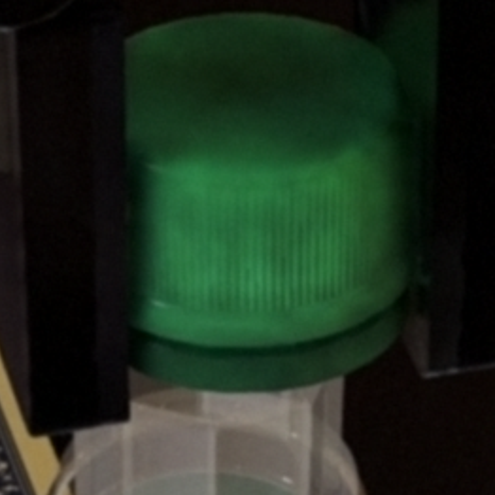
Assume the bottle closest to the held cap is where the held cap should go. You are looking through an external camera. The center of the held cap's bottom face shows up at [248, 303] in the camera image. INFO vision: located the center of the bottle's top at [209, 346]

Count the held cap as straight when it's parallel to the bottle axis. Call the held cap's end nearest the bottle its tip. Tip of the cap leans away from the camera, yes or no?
No
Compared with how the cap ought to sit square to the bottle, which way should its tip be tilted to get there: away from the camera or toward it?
Away from the camera
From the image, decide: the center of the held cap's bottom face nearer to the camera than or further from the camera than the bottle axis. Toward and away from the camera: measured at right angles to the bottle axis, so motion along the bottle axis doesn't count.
Nearer
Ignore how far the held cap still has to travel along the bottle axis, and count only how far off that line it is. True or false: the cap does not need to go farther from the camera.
False
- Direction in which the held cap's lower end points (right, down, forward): [-0.05, 0.84, 0.54]
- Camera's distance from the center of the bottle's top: 27.1 cm
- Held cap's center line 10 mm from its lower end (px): [246, 191]
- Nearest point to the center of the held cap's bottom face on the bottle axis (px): [210, 295]
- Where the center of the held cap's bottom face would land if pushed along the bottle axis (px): [247, 353]
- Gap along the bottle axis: 5 mm
